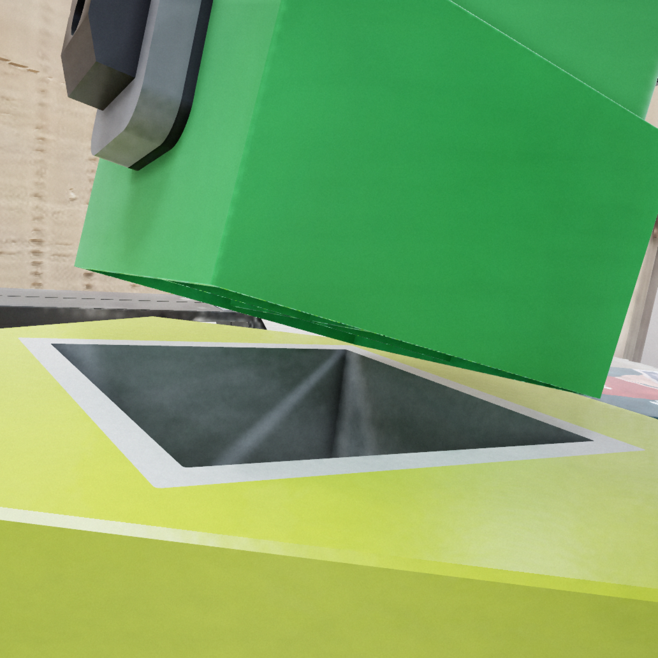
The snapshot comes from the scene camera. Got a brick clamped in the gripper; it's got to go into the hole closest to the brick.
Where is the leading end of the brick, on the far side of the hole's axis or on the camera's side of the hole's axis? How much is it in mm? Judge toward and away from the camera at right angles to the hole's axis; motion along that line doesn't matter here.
0 mm

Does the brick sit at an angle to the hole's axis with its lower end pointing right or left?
Left

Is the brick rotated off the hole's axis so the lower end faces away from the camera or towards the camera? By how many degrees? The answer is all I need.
10 degrees towards

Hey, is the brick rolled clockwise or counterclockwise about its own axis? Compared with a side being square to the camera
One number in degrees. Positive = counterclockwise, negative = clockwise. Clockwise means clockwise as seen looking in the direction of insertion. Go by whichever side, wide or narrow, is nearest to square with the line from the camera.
31

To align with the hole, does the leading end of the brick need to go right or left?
Left

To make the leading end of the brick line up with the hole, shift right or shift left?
Left
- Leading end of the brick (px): (308, 325)
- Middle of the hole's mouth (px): (294, 387)
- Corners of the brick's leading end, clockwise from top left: (73, 266), (211, 284), (602, 399), (354, 344)
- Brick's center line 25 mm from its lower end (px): (350, 170)
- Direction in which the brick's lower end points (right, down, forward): [-0.25, 0.96, 0.09]
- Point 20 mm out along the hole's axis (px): (310, 263)
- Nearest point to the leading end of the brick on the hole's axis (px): (302, 324)
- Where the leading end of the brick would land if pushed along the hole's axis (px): (300, 388)
